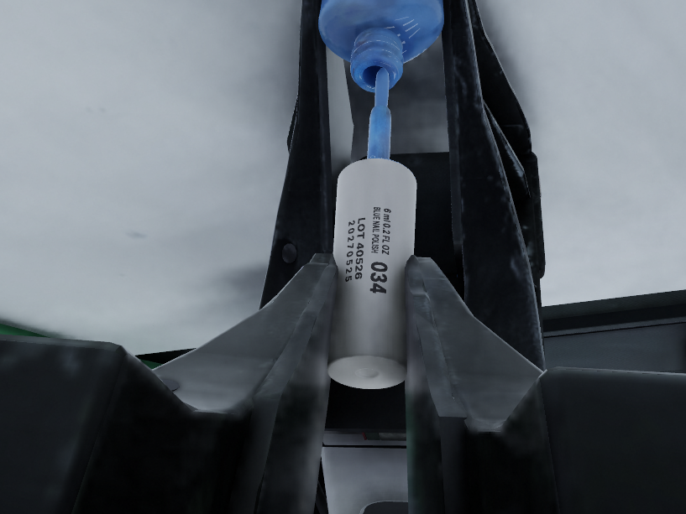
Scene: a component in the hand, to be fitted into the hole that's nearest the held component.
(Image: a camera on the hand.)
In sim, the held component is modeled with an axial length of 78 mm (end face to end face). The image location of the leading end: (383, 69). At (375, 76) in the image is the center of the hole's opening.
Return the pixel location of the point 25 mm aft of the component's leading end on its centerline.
(378, 150)

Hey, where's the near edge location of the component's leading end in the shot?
(383, 65)

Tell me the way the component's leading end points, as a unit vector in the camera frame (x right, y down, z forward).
[0.05, -0.84, 0.54]

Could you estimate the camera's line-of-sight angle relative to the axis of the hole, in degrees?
42

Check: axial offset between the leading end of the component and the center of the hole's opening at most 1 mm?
yes

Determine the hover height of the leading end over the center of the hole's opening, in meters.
0.000

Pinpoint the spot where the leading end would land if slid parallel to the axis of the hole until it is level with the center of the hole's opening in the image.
(383, 69)

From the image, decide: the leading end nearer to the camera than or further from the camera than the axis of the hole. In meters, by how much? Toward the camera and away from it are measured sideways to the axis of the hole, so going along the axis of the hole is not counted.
0.002 m nearer

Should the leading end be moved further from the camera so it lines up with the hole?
yes

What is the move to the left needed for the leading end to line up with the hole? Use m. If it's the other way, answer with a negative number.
0.002

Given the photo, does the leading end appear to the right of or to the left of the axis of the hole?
right

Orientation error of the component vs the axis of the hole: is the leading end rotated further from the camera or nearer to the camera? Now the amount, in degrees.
1° nearer

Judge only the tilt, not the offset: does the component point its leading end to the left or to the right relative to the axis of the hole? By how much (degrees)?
1° left
